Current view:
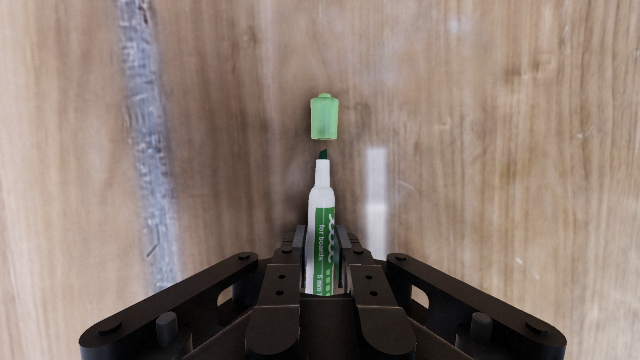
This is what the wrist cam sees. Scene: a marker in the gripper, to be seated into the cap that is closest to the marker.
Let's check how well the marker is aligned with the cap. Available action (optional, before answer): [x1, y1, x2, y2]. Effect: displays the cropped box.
[280, 110, 380, 210]
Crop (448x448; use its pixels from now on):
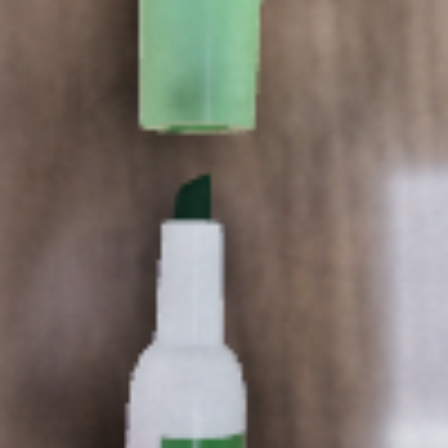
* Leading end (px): [199, 173]
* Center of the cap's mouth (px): [197, 128]
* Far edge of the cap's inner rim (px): [197, 130]
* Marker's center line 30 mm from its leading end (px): [193, 391]
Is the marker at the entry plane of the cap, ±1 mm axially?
No
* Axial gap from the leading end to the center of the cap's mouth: 6.3 mm
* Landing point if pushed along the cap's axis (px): [200, 126]
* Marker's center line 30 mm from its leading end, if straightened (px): [195, 390]
